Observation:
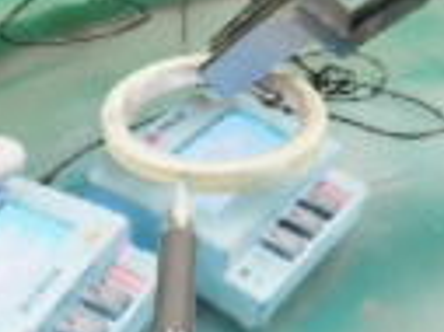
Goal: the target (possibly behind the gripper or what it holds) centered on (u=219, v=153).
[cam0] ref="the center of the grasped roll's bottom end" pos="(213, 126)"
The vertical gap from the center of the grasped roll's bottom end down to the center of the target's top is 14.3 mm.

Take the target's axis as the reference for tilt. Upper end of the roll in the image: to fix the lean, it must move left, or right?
right
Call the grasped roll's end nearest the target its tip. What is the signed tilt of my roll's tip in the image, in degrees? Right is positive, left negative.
7°
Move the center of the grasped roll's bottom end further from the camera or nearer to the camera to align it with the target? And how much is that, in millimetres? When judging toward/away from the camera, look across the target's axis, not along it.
Hard to tell from this view: somewhere between 4.0 mm nearer and 8.0 mm further. A closer look or another angle would help.
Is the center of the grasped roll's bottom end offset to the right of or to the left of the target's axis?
left
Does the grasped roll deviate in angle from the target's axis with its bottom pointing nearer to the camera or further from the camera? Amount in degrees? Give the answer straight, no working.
1° further
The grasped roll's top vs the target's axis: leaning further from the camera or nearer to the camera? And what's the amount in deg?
1° nearer
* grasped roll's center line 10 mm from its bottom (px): (213, 109)
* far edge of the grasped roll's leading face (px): (222, 72)
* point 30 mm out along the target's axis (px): (227, 103)
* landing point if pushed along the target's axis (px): (210, 149)
